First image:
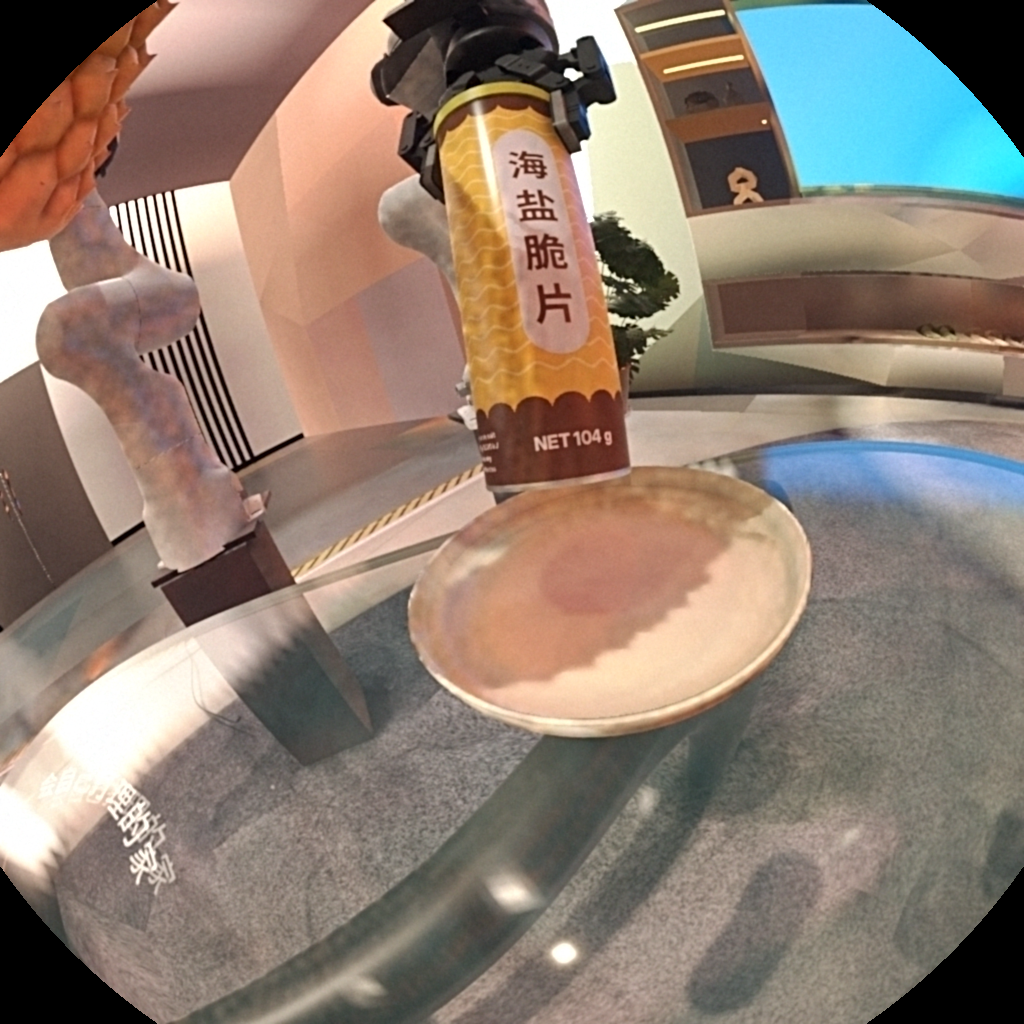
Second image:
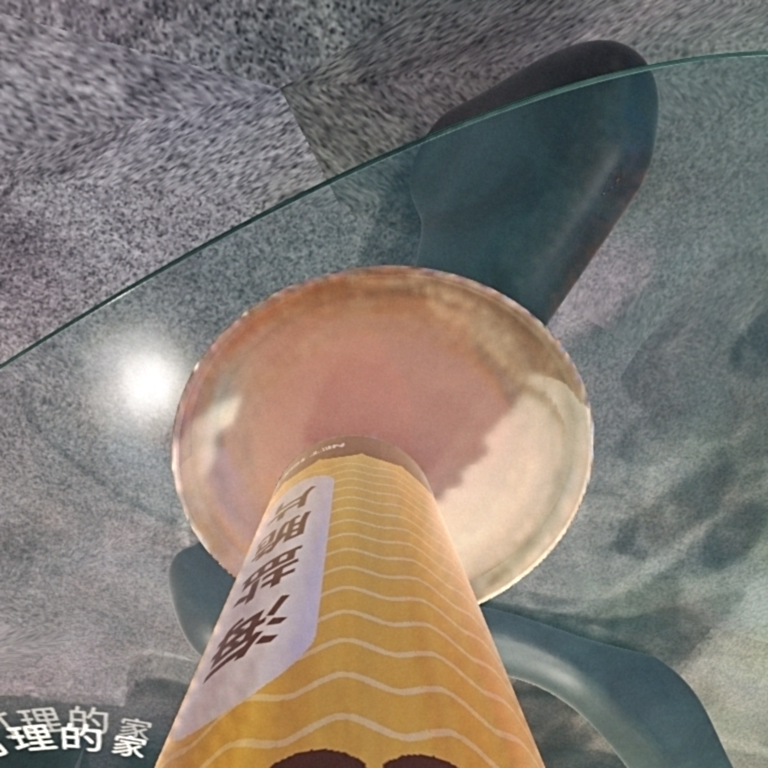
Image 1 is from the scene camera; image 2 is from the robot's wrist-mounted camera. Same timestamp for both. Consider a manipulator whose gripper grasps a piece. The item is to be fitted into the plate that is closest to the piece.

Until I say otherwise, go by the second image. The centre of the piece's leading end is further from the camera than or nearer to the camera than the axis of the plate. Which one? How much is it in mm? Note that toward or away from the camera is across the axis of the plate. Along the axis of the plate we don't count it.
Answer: 5 mm nearer
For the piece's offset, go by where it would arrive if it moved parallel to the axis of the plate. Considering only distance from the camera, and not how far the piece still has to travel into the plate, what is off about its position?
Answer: It is too close to the camera
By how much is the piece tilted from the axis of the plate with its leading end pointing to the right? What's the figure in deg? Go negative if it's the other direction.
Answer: -1
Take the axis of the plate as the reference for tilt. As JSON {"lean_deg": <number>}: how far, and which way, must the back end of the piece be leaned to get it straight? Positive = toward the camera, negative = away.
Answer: {"lean_deg": -18}
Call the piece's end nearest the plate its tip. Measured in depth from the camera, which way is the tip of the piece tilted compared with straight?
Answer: Away from the camera
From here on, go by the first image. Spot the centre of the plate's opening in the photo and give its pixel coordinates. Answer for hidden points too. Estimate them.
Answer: [602, 549]
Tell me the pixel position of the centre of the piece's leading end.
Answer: [558, 479]
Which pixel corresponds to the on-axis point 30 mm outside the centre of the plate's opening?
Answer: [591, 493]
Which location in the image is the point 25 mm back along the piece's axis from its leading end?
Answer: [551, 425]
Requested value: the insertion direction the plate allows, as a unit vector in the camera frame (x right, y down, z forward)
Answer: [0.26, 0.87, 0.42]
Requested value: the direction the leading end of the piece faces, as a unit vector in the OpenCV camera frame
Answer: [0.14, 0.98, 0.15]
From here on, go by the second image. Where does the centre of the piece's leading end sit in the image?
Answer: [353, 515]
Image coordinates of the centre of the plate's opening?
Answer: [385, 472]
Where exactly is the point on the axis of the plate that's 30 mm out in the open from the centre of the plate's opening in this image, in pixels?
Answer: [388, 512]
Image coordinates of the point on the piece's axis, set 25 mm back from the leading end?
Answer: [353, 537]
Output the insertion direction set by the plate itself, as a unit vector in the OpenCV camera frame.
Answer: [-0.04, -0.43, 0.90]
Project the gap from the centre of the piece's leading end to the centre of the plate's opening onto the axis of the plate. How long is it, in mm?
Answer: 37 mm
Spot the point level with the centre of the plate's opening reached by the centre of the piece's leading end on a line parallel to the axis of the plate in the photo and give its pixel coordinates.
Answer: [353, 465]
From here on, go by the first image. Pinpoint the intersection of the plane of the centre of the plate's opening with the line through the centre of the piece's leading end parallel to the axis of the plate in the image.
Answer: [574, 546]
